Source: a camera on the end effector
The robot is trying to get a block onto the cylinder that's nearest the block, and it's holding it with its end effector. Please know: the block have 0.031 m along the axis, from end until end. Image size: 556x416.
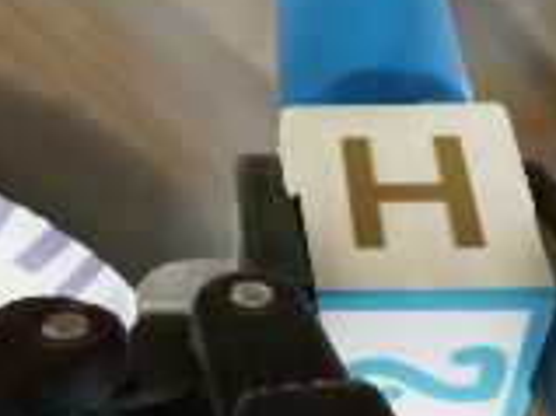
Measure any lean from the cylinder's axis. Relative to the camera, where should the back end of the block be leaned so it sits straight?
Toward the camera
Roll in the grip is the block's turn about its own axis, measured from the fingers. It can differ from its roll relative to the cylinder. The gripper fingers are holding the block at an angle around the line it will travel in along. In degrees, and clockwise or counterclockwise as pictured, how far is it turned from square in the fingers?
2 degrees, counterclockwise
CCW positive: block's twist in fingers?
+2°
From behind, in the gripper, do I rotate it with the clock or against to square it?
with
